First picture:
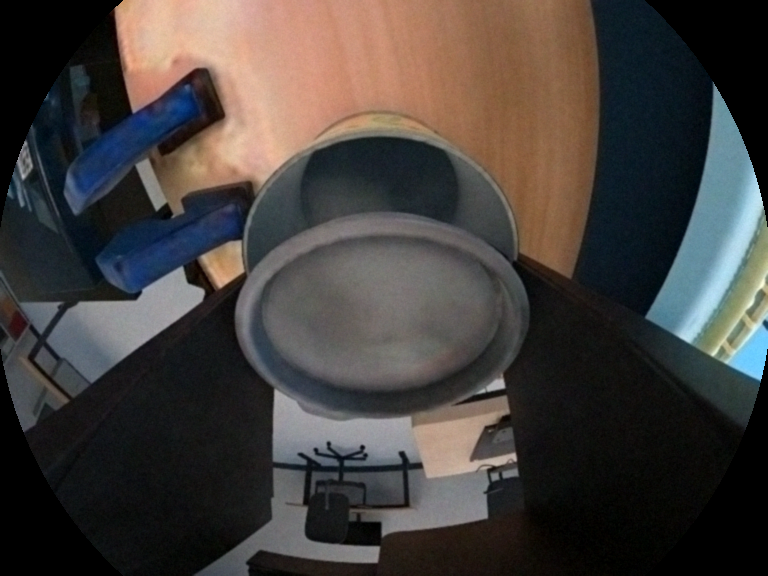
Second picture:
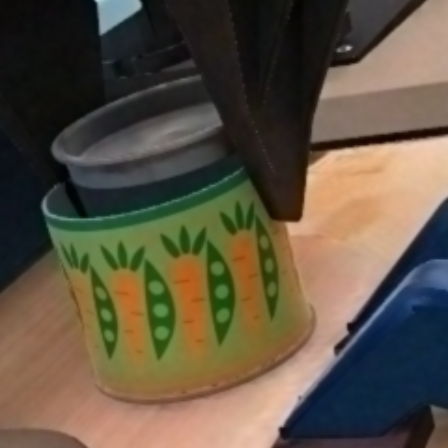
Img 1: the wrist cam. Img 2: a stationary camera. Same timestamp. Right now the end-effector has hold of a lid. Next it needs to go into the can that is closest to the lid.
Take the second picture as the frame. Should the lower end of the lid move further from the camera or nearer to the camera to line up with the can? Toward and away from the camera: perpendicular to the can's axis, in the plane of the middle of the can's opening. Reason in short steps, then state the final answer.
The second picture: leading end at [173, 145], can at [151, 172]
The first picture: leading end at [382, 328], can at [381, 281]
Let g be the gap along the axis, d the offset away from the second picture's camera, and s the offset to the right in the second picture
s ≈ 7.8 mm
In the second picture it looks 5.5 mm out along the axis: 0.96 g + 0.28 d = 5.5
In the first picture it looks 0.1 mm across the axis (right is positive): 0.66 d - 0.75 s = 0.1
Solving: g = 3.1 mm, d = 9.0 mm
Final answer: nearer
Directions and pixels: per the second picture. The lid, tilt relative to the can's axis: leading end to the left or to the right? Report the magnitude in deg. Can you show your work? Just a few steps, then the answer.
Leading end at [173, 145]
10 mm back along its center line: [162, 112]
If it were straight, that would be at [163, 111]
The difference has a component of 0.6 px to the left
At about 3.61 px/mm, that's 0.6 / 3.61 = 0.2 mm
Its rear end leans asin(0.2 / 10) = 1° that way, so its leading end points to the right
Final answer: right, 1 degree
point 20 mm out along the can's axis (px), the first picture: [382, 356]
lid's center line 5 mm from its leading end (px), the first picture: [383, 344]
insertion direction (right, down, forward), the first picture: [-0.02, -0.64, 0.76]
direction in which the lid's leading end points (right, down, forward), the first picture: [-0.03, -0.63, 0.78]
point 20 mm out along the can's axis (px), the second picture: [131, 104]
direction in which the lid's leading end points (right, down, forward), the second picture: [0.29, 0.90, 0.32]
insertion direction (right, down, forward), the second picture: [0.27, 0.91, 0.31]
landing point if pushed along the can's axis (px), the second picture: [176, 155]
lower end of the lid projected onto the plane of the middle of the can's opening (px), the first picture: [382, 318]
